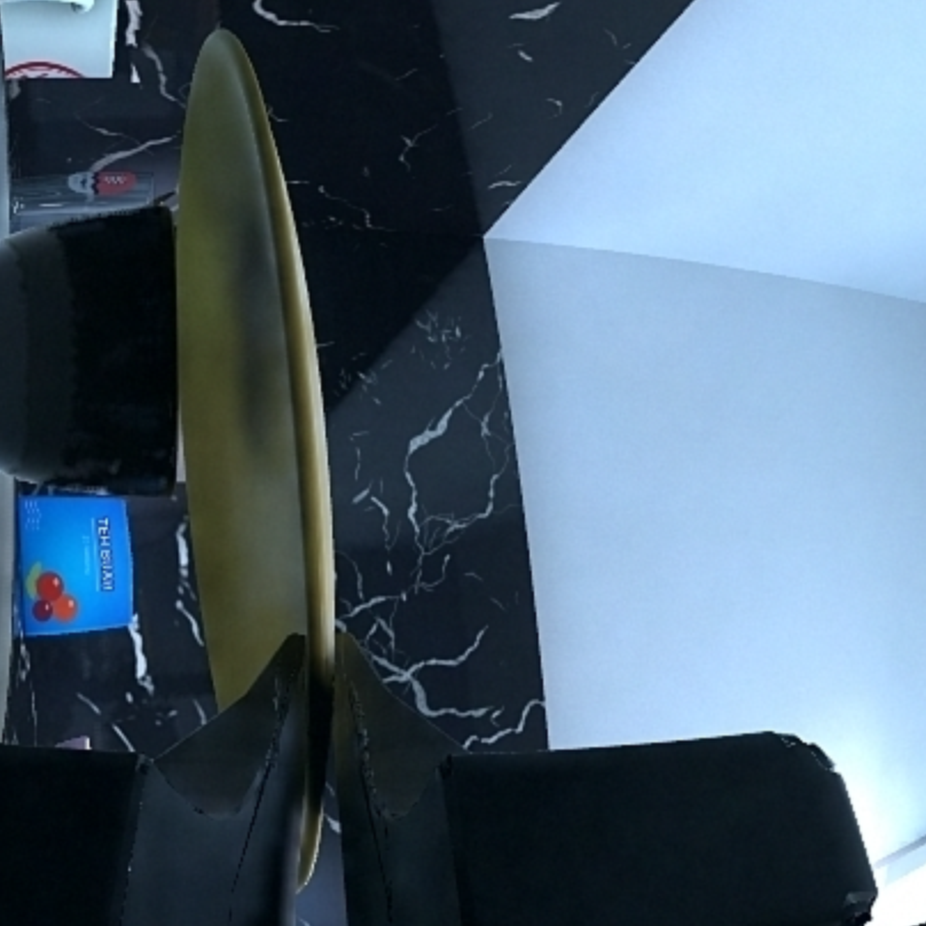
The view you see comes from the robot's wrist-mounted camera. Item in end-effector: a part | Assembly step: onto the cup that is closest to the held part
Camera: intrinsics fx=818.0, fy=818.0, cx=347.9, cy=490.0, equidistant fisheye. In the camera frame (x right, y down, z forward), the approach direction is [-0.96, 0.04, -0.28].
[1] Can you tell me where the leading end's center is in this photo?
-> (212, 465)
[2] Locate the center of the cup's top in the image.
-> (166, 351)
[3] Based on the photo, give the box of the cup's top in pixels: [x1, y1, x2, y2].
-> [159, 205, 177, 497]
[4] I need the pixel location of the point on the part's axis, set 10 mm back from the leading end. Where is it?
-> (248, 462)
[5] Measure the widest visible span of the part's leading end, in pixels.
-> 868
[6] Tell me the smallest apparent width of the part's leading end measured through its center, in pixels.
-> 115
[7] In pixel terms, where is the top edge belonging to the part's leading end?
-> (193, 67)
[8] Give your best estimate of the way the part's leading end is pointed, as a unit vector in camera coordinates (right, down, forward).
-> [-0.96, 0.09, -0.26]
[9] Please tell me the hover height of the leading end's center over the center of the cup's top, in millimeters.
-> 11.8
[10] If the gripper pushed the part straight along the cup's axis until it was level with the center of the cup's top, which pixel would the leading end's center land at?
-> (169, 466)
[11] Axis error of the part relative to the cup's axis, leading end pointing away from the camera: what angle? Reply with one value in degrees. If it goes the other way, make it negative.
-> 0
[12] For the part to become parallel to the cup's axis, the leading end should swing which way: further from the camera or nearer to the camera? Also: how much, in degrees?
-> 0°
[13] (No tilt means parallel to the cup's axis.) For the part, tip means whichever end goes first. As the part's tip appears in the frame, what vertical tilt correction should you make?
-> Tip tilted up
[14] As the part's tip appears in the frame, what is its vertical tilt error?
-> Tip tilted down
